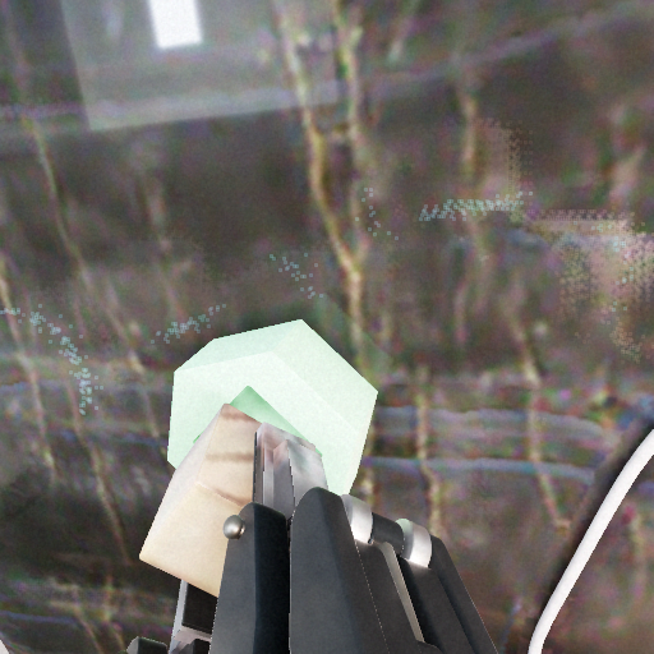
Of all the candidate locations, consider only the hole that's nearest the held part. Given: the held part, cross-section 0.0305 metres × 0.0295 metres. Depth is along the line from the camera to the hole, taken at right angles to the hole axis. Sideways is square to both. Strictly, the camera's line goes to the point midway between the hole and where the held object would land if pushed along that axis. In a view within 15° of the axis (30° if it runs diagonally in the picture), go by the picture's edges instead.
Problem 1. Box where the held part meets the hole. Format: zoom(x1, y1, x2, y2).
zoom(40, 220, 390, 570)
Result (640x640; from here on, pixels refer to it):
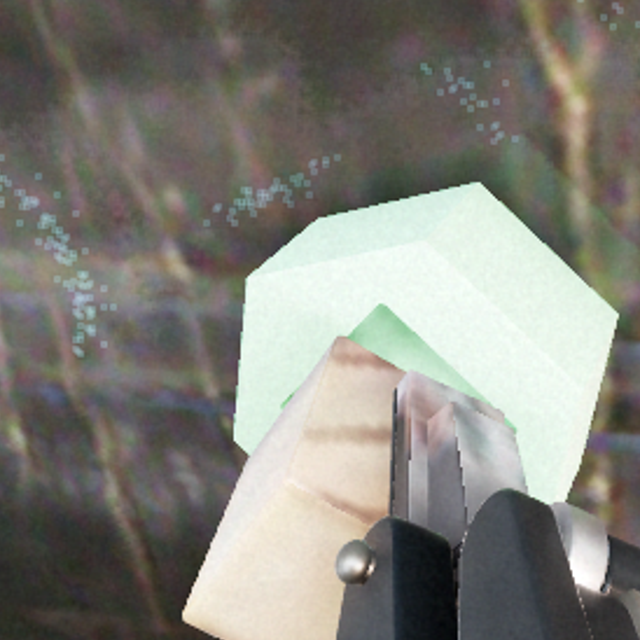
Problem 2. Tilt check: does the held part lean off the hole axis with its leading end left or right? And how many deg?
14° left
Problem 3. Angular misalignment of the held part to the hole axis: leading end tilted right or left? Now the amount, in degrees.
14° left
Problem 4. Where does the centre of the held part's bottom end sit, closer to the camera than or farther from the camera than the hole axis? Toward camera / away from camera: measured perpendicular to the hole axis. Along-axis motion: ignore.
Closer
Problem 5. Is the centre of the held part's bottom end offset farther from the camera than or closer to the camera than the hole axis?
Closer
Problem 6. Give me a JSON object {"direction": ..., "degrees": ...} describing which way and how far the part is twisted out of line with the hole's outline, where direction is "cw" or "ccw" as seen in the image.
{"direction": "ccw", "degrees": 6}
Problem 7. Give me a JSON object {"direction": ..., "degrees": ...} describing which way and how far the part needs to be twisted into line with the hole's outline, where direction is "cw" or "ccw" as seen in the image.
{"direction": "cw", "degrees": 6}
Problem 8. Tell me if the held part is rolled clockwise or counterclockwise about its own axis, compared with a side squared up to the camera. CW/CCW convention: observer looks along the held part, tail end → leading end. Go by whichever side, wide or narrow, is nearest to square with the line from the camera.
Clockwise
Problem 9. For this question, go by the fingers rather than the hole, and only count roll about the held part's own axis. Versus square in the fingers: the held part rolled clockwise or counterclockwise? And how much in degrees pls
0°
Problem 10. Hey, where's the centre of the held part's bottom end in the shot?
(371, 440)
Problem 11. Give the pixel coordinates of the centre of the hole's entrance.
(395, 418)
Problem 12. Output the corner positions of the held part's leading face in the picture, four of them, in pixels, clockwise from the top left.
(339, 330), (500, 422), (400, 539), (247, 457)
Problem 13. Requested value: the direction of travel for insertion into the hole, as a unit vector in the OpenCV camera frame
[0.29, -0.36, 0.89]
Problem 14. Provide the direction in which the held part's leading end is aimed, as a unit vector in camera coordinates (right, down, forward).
[0.05, -0.44, 0.90]
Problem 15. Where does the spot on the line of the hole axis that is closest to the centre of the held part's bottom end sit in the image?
(350, 479)
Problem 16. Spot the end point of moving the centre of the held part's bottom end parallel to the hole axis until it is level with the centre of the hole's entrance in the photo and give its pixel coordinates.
(415, 380)
